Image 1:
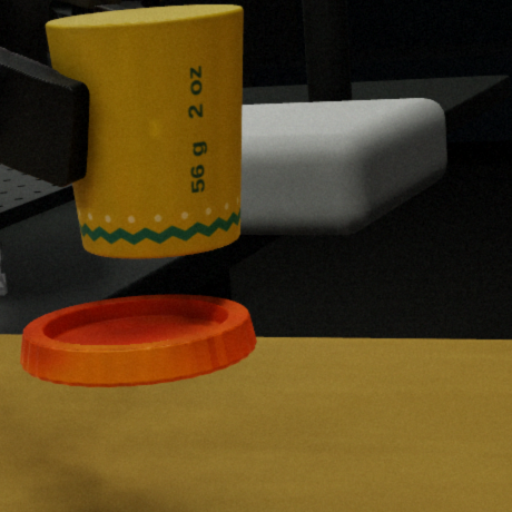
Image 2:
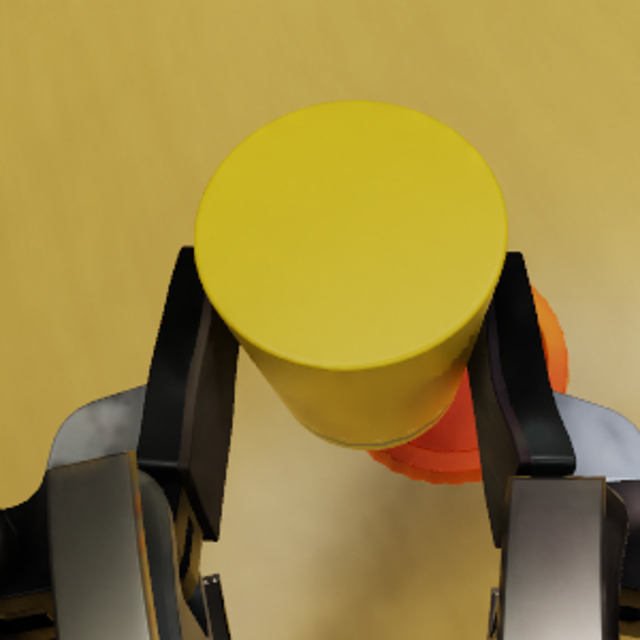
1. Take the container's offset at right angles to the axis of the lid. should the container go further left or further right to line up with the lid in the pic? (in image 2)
further right

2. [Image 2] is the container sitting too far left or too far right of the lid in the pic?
too far left

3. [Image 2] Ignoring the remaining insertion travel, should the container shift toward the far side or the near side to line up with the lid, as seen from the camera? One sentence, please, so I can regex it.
It should shift toward the far side.
